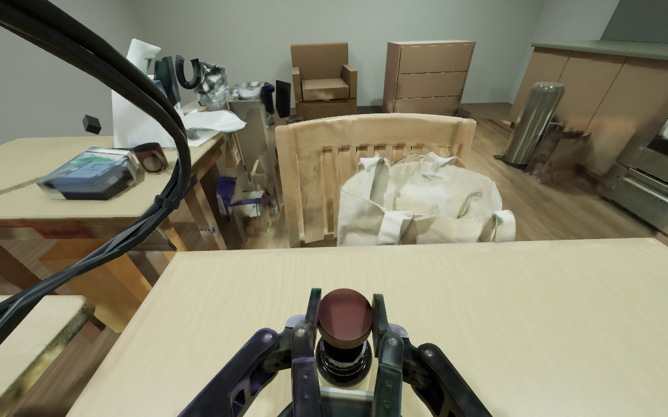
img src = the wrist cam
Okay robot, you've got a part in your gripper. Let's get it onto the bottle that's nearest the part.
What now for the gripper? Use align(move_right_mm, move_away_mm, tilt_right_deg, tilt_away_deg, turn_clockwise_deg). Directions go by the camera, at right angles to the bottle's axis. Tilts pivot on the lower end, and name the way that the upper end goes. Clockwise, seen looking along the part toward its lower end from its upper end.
align(-1.0, -7.1, -4, 1, 0)
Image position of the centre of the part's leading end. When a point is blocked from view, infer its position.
x=344, y=319
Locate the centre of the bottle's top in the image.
x=343, y=340
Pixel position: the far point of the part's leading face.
x=344, y=294
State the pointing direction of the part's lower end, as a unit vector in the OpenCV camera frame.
[-0.04, 0.79, 0.61]
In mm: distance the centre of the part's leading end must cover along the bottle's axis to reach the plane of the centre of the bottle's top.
17 mm
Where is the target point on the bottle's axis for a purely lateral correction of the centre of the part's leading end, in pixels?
x=343, y=328
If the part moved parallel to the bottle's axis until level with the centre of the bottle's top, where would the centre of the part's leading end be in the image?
x=344, y=331
